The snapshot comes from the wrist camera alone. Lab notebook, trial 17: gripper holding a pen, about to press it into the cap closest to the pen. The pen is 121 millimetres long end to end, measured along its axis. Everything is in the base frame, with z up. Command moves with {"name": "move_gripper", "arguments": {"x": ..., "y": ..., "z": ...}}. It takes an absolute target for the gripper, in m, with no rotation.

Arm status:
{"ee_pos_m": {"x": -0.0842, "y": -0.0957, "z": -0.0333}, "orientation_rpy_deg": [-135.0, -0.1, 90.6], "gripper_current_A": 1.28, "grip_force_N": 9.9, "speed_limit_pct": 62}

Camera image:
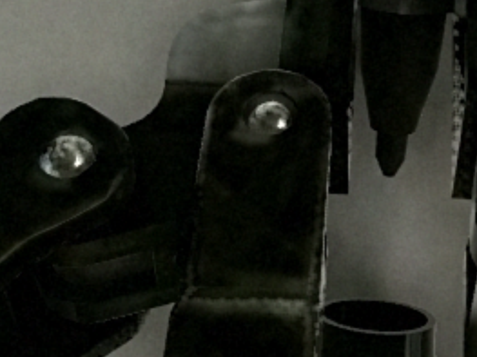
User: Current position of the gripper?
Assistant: {"x": -0.0842, "y": -0.0957, "z": -0.0333}
